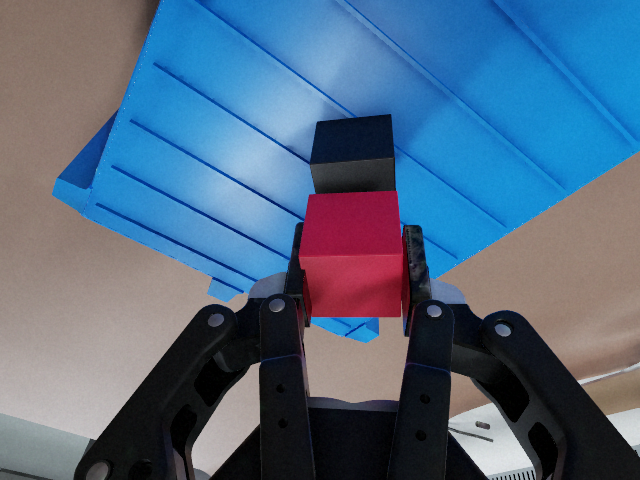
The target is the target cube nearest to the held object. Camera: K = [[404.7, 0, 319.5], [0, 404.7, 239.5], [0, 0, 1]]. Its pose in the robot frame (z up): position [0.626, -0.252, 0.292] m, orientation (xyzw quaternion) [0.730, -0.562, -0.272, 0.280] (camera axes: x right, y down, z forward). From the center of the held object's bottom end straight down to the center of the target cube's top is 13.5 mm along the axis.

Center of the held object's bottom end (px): (354, 225)
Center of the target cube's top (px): (355, 194)
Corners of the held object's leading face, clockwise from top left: (308, 193), (397, 189), (396, 253), (318, 255)
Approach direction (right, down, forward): [0.08, -0.71, 0.70]
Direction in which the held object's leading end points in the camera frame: [0.08, -0.69, 0.72]
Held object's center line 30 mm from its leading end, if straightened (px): (353, 280)
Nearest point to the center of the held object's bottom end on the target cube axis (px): (354, 214)
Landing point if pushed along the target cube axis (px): (355, 204)

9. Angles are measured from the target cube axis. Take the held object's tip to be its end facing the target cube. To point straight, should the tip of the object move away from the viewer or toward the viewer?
toward

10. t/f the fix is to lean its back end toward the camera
false

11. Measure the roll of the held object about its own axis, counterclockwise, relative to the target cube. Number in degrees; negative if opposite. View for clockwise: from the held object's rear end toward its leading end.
-2.3

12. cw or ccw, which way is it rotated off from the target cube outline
cw

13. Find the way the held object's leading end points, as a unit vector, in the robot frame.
[-0.04, -0.01, -1.00]

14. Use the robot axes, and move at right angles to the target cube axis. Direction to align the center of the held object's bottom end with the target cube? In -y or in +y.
+y

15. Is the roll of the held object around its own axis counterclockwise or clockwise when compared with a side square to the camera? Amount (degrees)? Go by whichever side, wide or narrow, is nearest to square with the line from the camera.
Counterclockwise, 4.6 deg

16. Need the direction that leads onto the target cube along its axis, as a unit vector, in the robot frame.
[0.00, 0.00, -1.00]

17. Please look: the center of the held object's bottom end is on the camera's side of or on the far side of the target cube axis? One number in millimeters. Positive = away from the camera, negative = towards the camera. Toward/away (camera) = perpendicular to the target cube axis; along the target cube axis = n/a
6

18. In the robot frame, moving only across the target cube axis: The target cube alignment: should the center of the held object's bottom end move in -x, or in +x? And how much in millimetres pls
+x, 6 mm
